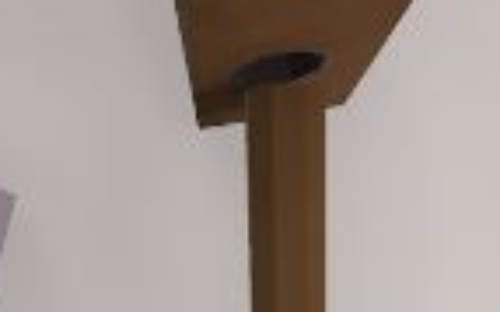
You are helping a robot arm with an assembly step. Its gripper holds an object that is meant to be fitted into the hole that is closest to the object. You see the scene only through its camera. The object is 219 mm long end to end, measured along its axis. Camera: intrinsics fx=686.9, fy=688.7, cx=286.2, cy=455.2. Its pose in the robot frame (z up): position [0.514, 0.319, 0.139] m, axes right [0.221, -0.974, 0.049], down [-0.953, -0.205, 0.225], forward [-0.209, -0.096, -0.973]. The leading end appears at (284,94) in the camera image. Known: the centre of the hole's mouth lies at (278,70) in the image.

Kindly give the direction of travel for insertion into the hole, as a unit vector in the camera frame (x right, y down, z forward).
[-0.18, -0.96, -0.23]
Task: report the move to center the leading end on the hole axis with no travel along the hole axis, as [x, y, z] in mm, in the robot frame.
[-0.2, 0.4, 1.6]
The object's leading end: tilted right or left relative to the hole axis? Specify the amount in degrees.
9 degrees right
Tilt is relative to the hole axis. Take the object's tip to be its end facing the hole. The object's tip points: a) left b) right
b
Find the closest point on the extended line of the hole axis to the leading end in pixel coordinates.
(281,90)
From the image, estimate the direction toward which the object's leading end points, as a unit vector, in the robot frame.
[0.97, 0.24, 0.02]
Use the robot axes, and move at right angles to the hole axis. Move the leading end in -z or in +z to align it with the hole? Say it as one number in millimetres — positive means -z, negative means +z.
-1.6
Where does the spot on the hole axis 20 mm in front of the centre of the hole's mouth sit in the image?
(309,264)
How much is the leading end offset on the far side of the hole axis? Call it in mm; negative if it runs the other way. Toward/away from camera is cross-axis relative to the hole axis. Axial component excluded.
1.7
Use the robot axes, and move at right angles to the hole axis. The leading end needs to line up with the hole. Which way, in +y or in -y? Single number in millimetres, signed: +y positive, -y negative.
0.4
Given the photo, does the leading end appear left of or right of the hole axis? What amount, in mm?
0.3 mm right
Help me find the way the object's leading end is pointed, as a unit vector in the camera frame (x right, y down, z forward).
[-0.01, -0.97, -0.24]
